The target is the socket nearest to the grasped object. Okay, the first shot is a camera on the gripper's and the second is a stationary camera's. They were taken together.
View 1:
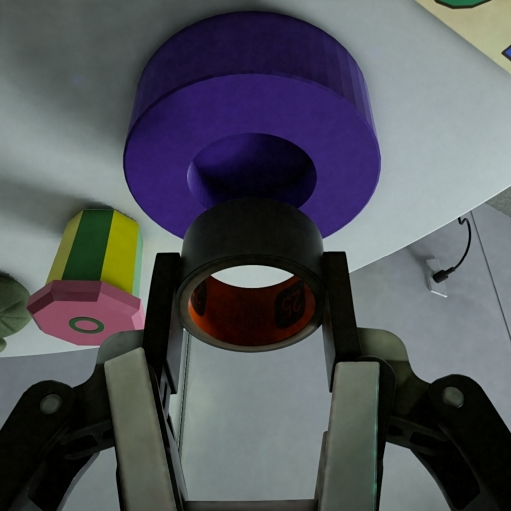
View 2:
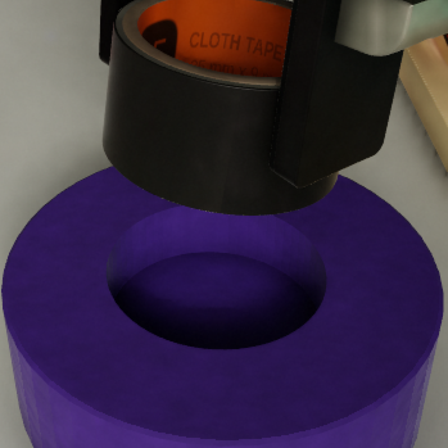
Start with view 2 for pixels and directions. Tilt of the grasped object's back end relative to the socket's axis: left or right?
right

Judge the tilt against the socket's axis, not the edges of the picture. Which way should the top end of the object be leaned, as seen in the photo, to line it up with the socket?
Left

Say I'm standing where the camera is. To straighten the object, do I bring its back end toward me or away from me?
Toward

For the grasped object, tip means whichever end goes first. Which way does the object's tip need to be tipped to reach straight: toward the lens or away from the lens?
Away from the lens, by 6°.

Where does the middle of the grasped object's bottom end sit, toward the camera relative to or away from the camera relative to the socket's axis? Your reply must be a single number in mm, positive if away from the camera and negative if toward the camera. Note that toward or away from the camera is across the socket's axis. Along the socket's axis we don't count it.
-0.2

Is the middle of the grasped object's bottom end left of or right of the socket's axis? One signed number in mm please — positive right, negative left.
0.4
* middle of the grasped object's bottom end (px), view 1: x=252, y=250
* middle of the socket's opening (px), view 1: x=252, y=181
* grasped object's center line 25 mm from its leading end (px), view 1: x=252, y=308
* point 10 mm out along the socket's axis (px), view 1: x=251, y=202
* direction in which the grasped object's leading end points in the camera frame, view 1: [0.00, -0.70, 0.71]
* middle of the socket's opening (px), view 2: x=214, y=270
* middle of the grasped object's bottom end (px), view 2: x=217, y=152
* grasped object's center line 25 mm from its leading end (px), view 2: x=238, y=35
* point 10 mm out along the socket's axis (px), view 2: x=214, y=235
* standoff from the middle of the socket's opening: 31.6 mm
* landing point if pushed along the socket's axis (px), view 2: x=216, y=270
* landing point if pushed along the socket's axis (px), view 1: x=253, y=181

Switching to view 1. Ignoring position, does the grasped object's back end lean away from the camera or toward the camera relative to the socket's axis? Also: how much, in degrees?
toward, 10°

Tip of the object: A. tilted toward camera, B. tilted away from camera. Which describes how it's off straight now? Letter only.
B
